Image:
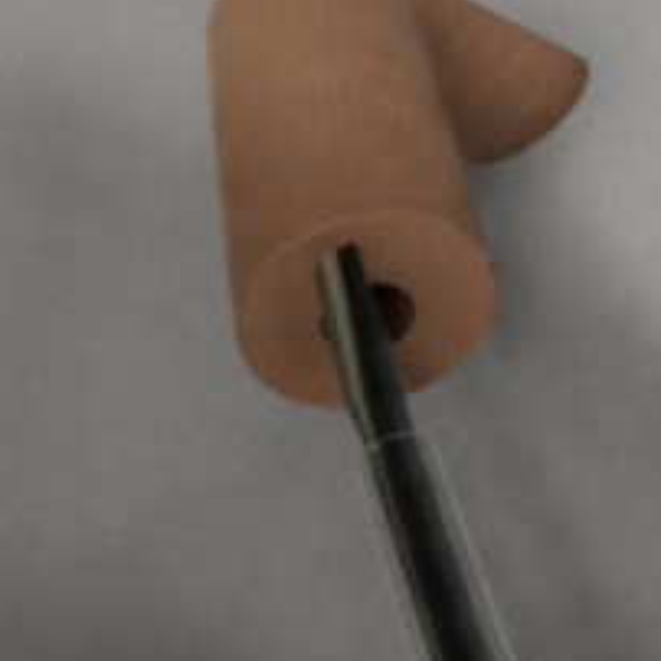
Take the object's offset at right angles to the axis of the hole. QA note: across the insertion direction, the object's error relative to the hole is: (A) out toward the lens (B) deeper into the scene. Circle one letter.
A
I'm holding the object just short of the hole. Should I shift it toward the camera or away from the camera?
I should shift it away from the camera.
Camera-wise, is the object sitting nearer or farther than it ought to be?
nearer
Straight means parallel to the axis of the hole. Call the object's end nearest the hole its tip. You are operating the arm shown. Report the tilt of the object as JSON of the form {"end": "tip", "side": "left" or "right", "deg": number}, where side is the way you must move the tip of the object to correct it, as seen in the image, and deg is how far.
{"end": "tip", "side": "right", "deg": 4}
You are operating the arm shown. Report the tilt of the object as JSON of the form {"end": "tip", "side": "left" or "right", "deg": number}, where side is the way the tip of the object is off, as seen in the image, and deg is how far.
{"end": "tip", "side": "left", "deg": 4}
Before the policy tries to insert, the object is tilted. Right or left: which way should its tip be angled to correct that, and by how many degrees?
Right, 4 degrees
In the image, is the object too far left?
Yes
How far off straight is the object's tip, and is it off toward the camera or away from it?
14°, toward the camera
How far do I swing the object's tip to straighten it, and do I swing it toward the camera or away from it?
14°, away from the camera
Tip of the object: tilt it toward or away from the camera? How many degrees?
Away, 14°
